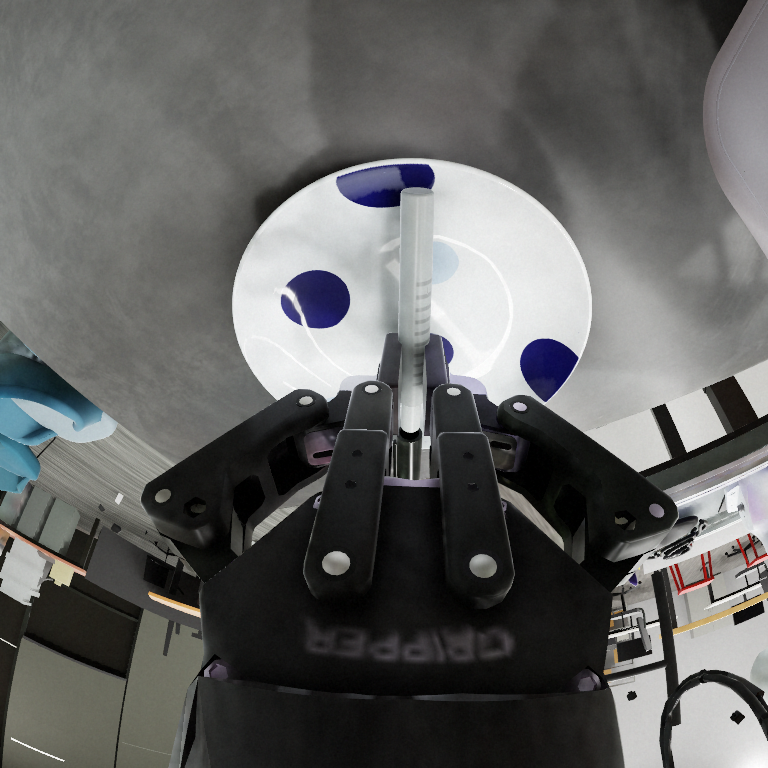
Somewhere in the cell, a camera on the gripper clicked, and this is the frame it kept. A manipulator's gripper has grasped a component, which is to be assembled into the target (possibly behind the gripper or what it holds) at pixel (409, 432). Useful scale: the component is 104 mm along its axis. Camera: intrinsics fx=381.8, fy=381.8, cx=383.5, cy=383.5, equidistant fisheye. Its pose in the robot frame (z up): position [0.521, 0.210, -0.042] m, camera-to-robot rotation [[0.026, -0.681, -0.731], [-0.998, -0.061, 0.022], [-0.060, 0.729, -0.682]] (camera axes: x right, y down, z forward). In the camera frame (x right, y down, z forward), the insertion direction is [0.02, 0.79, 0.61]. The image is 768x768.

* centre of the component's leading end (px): (410,425)
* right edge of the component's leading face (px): (419,425)
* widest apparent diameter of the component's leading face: 19 px
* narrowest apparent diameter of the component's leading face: 14 px
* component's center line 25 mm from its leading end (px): (412,385)
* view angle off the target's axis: 45°
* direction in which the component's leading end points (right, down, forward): [0.02, 0.73, 0.68]
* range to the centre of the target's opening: 17.8 cm
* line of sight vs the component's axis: 41°

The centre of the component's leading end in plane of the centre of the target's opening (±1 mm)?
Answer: no
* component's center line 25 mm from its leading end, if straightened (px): (412,381)
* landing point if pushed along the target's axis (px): (410,433)

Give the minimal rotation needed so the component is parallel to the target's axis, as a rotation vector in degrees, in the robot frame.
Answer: [0, 5, 0]

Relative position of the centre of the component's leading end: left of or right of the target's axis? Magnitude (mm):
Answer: 0 mm

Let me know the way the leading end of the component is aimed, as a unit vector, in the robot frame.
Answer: [-1.00, -0.05, 0.07]

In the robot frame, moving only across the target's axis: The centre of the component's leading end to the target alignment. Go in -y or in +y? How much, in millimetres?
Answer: 0 mm

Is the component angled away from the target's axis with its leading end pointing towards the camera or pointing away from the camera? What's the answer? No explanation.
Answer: away

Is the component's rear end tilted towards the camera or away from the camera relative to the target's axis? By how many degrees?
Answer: 5° towards

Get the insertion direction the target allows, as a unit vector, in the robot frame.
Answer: [-0.99, -0.05, 0.16]

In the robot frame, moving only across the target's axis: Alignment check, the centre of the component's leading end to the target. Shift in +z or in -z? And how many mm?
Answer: 0 mm
